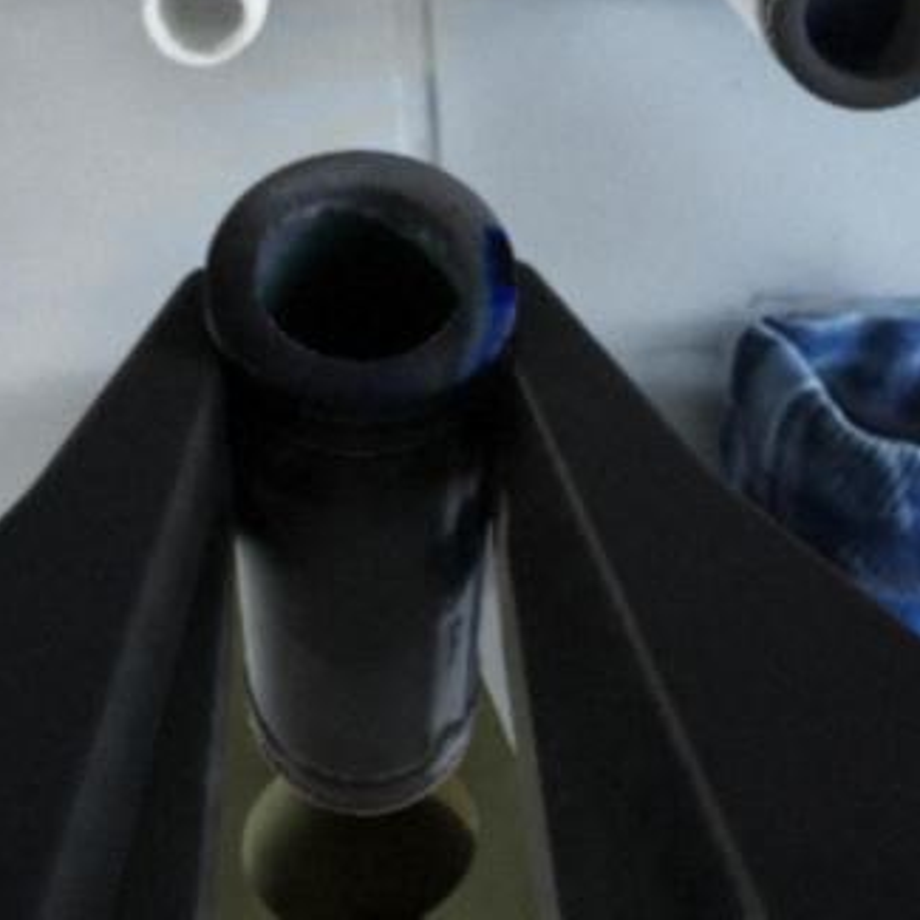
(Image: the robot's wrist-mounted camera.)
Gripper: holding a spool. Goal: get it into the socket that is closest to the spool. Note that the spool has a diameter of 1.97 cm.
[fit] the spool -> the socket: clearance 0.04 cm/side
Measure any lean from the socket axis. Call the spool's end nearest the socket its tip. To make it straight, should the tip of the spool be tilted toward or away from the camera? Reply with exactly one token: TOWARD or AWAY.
TOWARD

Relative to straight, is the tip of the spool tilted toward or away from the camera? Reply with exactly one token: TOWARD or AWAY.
AWAY

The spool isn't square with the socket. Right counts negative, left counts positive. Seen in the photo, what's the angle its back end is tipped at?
-2.9°

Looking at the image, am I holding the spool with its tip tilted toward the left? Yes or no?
Yes

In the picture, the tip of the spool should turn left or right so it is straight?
right

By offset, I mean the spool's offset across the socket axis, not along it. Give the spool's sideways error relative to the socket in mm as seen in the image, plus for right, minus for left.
+1.8 mm
